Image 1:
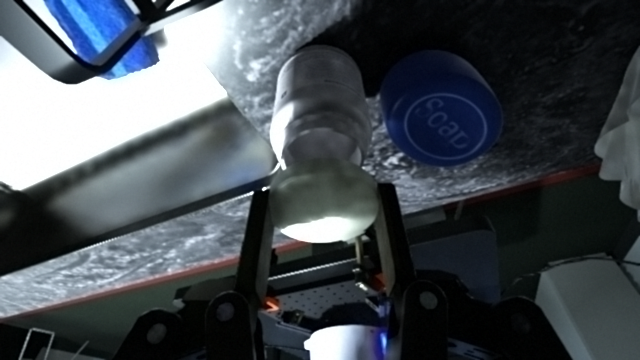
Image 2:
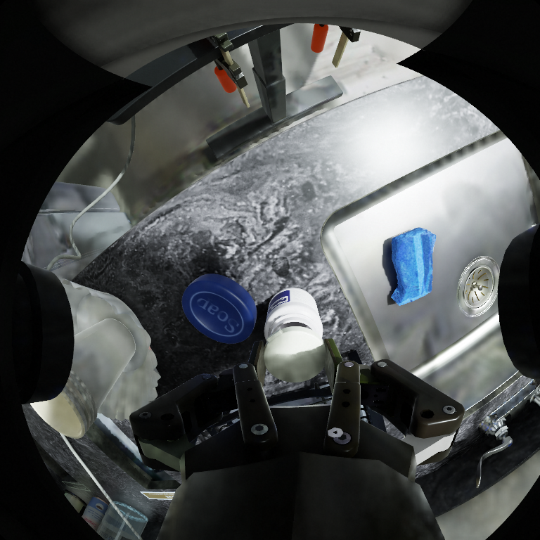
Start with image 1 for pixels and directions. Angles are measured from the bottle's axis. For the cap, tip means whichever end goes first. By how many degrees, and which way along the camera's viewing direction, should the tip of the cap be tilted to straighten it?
2.2° toward the camera

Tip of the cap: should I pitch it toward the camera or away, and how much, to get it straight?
Toward, 2.2°

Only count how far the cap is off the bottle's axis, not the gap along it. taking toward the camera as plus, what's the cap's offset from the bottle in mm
-1.6 mm
